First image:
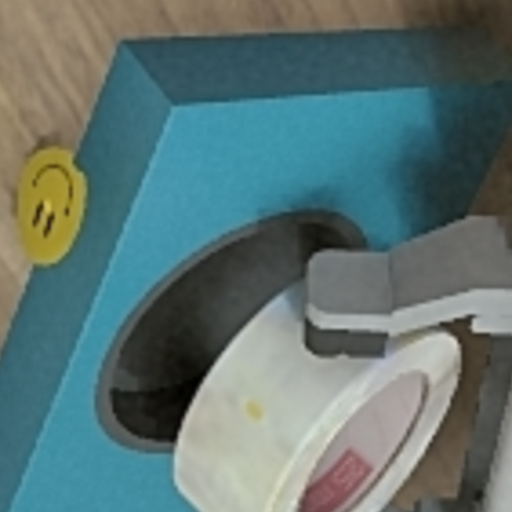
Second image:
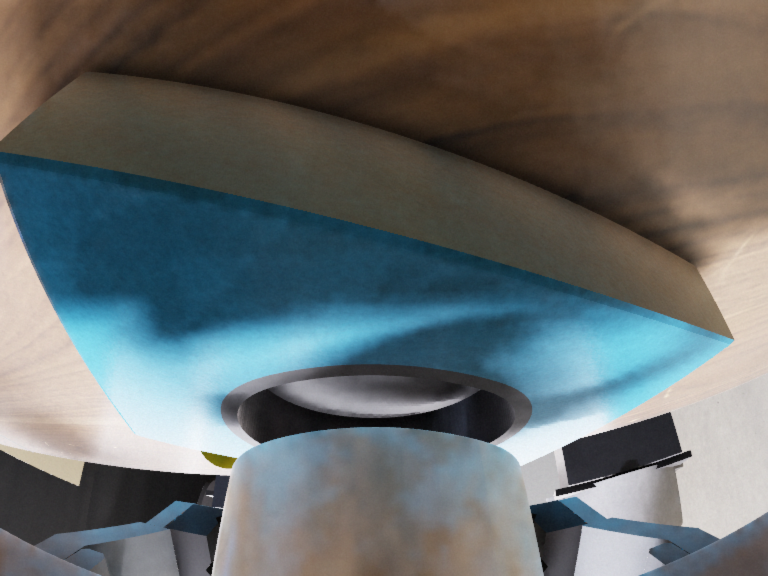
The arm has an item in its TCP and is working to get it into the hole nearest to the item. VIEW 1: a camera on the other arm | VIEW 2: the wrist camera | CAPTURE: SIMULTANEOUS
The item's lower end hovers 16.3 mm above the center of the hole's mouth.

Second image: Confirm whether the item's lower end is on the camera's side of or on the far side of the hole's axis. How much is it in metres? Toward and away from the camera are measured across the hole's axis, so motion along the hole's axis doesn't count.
camera's side, 0.001 m

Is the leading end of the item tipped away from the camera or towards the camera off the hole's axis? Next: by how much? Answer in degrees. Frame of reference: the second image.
away, 13 degrees

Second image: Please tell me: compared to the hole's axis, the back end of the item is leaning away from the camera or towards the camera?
towards

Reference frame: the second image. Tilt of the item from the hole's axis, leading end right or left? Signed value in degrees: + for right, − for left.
-1
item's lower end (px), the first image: (276, 380)
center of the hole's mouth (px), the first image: (237, 335)
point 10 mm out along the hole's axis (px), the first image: (258, 364)
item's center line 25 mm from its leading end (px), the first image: (352, 447)
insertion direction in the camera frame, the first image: [-0.60, -0.53, 0.60]
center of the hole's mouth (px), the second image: (375, 436)
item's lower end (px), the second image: (375, 498)
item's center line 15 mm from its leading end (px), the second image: (377, 559)
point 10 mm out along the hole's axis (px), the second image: (375, 474)
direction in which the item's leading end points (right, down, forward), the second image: [-0.03, -0.61, 0.79]
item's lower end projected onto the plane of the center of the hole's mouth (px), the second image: (375, 434)
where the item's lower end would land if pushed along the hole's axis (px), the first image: (241, 333)
